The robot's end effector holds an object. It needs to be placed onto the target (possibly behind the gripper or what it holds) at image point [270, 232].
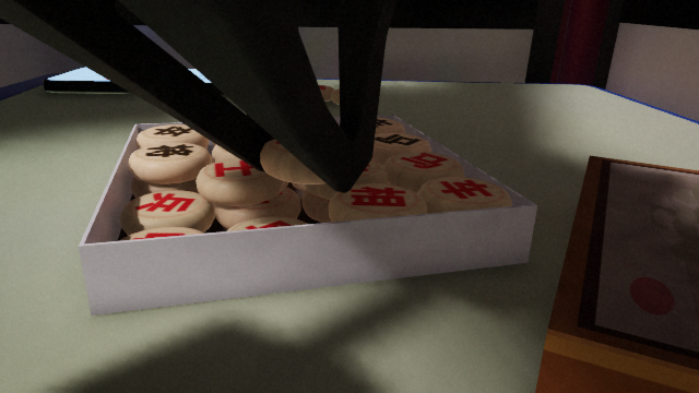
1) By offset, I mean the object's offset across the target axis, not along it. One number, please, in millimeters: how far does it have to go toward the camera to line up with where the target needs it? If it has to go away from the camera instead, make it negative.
+10.1 mm
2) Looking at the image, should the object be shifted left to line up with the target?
Yes
